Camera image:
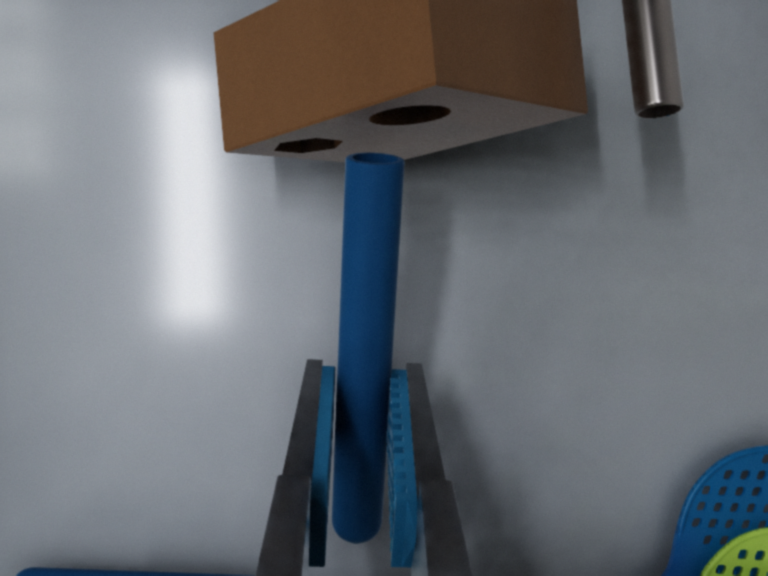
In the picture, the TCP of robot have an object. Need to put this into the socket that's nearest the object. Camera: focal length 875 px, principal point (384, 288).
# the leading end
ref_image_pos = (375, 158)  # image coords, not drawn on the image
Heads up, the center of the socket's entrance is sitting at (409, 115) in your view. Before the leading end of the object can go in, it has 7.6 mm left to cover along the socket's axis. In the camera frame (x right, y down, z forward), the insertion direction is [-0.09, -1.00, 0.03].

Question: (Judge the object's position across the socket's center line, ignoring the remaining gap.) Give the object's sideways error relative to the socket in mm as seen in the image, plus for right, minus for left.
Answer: -8.0 mm
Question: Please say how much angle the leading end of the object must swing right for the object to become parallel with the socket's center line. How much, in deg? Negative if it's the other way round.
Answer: -9
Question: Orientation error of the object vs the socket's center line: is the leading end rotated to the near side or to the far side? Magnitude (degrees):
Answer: Near side, 22°
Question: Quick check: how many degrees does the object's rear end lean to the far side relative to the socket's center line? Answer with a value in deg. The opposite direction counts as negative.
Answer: +22
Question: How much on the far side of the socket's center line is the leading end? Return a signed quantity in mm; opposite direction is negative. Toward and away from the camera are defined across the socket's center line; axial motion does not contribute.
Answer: +2.2
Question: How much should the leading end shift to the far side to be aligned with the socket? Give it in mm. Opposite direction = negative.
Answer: -2.2
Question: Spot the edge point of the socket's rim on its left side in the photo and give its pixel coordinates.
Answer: (368, 119)
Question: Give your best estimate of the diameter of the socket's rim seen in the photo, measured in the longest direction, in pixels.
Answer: 82 px
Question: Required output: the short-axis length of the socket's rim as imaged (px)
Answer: 18 px
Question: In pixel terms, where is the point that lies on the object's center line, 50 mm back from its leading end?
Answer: (364, 375)
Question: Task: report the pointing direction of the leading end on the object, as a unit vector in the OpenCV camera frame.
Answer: [0.05, -0.94, -0.35]
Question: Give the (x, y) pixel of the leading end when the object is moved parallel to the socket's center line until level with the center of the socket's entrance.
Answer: (371, 121)
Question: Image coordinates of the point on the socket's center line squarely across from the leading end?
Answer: (413, 152)
